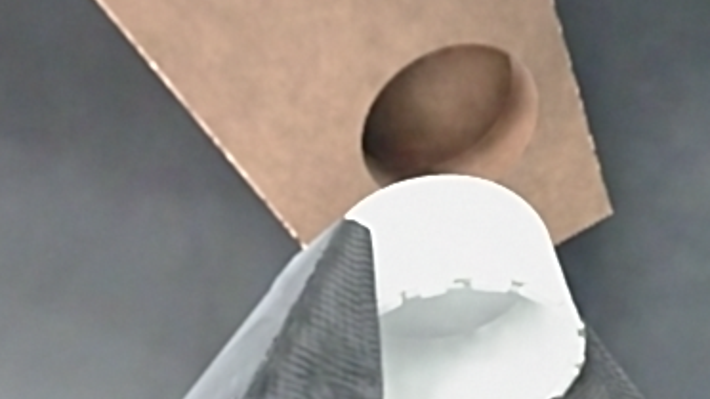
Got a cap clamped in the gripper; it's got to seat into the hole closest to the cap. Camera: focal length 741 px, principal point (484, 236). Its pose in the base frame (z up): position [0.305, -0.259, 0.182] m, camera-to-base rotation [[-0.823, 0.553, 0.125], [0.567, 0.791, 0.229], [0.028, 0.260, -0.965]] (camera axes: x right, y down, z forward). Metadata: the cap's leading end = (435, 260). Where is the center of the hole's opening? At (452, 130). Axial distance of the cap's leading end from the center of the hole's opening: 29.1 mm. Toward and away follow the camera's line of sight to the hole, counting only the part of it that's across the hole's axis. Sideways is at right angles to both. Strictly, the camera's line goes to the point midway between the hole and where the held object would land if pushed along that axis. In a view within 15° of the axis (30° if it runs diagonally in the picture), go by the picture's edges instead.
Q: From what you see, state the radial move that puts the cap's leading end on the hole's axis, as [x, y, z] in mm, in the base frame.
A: [-10.6, 6.7, -5.3]
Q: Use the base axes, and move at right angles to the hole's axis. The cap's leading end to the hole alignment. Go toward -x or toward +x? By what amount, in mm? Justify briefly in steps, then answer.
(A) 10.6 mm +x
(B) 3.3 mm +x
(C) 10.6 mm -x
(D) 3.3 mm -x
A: Move to the right ≈ 11.7 mm, along [-0.99, 0.10, -0.12]
Move away from the viewer ≈ 6.8 mm, along [0.15, 0.81, -0.57]
x: 11.7 × -0.99 + 6.8 × 0.15 = -10.6 mm
Final answer: C
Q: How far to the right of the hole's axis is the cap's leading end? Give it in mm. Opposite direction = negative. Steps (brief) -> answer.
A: Leading end at (435, 260), hole at (452, 130)
Gap along the axis ≈ 29.1 mm
Pushed straight in, it lands at (373, 137)
Its miss has a component of 72.7 px to the left
Scale that way ≈ 6.2 px/mm
Offset = 72.7 / 6.2 = 11.7 mm
Final answer: -11.7
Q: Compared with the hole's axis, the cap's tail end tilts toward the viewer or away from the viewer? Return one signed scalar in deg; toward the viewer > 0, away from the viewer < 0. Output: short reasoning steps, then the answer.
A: Leading end at (435, 260)
10 mm back along its center line: (446, 317)
If it were straight, that would be at (463, 314)
The difference has a component of 4.5 px toward the viewer
At about 4.95 px/mm, that's 4.5 / 4.95 = 0.9 mm
Its tail end leans asin(0.9 / 10) = 5° that way, so its leading end points away from the viewer
Final answer: 5
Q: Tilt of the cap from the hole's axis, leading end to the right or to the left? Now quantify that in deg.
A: Right, 11°
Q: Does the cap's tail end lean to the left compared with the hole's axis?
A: Yes
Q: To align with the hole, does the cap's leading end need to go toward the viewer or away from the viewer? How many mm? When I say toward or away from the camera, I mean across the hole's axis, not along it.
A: Away, 6.8 mm
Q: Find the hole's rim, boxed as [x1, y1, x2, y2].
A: [360, 43, 538, 204]
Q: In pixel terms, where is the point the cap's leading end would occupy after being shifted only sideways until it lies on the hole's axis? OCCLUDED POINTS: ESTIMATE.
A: (527, 245)
